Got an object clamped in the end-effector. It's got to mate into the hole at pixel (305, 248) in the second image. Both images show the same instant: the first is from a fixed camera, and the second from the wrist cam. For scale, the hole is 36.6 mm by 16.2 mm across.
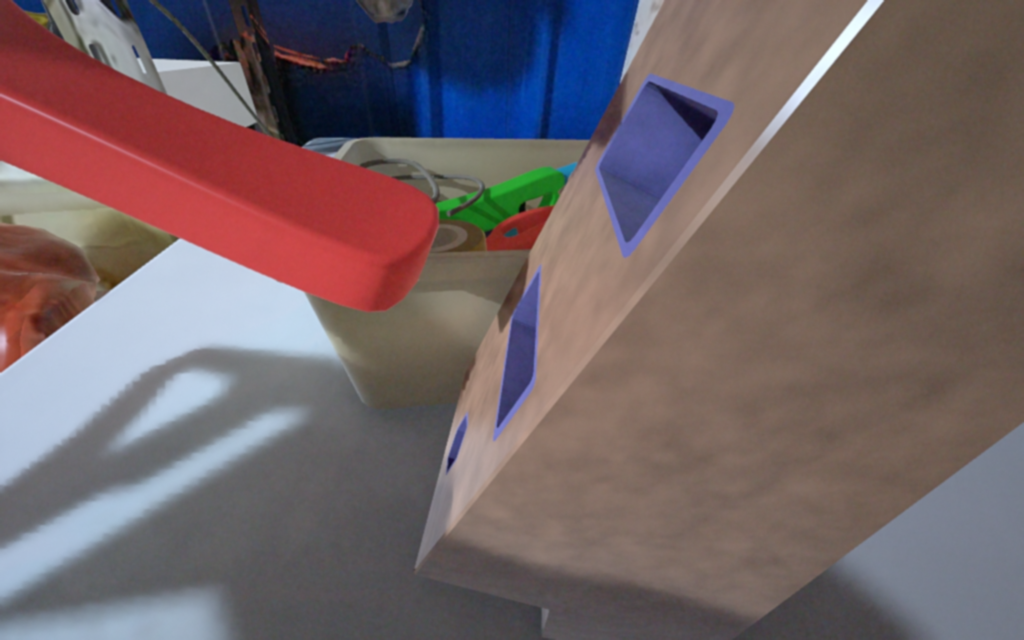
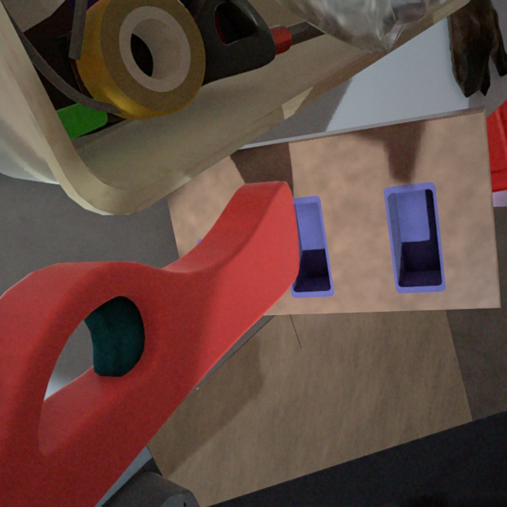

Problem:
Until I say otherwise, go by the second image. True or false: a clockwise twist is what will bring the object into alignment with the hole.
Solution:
False

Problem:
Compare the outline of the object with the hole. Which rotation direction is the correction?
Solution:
Counterclockwise

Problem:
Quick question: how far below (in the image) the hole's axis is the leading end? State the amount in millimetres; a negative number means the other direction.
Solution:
-14.8

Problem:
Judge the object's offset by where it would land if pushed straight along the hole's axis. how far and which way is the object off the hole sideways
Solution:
2.8 mm left

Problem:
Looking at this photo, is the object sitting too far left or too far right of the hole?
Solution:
It's sitting too far left.

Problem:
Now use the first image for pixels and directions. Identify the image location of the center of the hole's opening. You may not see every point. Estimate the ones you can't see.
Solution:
[520, 340]

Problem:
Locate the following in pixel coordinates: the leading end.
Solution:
[425, 259]

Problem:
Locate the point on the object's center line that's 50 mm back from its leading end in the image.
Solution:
[198, 159]

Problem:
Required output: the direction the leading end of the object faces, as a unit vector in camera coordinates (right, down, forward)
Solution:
[0.90, 0.39, 0.21]

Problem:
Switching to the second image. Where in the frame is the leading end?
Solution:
[278, 226]

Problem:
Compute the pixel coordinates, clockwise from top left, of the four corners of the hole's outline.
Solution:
[279, 206], [318, 201], [331, 290], [293, 292]

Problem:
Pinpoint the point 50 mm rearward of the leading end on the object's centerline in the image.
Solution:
[222, 269]

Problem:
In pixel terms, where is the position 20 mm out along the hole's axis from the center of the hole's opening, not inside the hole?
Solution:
[289, 262]

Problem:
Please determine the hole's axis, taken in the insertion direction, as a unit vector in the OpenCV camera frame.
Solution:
[0.37, -0.27, 0.89]

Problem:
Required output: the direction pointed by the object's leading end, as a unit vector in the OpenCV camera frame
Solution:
[0.34, -0.28, 0.90]

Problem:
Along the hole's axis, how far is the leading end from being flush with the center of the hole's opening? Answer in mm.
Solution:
25.8 mm

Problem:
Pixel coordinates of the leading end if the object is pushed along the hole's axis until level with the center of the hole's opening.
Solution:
[299, 211]

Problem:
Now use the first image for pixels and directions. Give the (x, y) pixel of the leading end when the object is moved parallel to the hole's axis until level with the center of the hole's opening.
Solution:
[524, 301]

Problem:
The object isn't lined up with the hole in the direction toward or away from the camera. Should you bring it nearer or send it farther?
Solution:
Nearer

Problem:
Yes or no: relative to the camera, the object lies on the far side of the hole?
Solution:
Yes
